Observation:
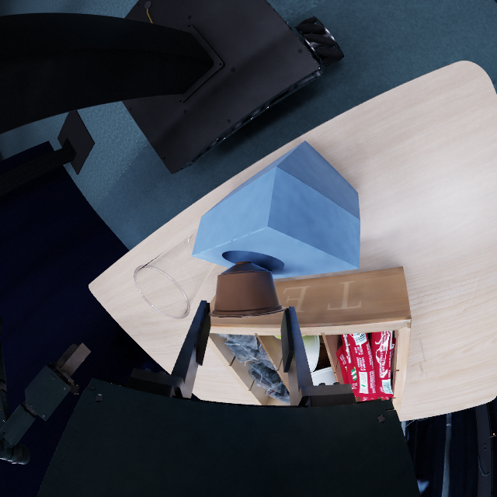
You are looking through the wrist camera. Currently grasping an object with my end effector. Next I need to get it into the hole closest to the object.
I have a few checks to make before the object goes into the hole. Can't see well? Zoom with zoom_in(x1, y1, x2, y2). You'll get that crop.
zoom_in(200, 210, 340, 350)
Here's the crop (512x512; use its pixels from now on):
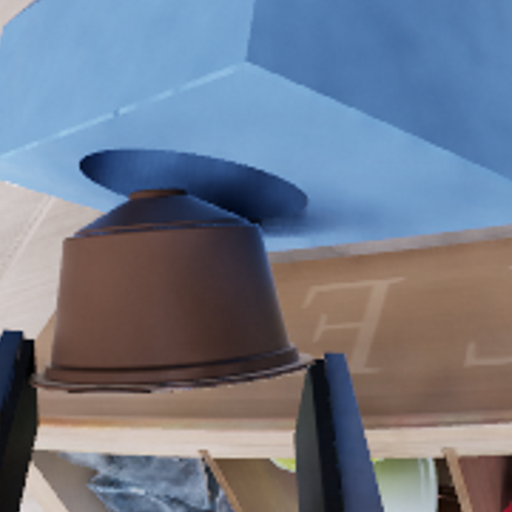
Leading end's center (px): [158, 190]
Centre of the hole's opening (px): [192, 186]
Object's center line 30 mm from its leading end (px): [170, 345]
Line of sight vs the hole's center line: 76°
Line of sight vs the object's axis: 85°
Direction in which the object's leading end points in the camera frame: [-0.08, -0.99, 0.14]
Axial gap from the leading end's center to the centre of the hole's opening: 1.7 mm
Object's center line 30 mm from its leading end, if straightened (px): [130, 343]

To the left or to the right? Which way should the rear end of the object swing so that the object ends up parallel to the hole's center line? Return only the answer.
Left

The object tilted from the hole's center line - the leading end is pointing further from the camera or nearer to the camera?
Nearer

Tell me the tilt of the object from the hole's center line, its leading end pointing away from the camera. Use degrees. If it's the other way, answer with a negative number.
-9

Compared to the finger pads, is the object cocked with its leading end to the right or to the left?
Left
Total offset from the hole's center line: 6.5 mm
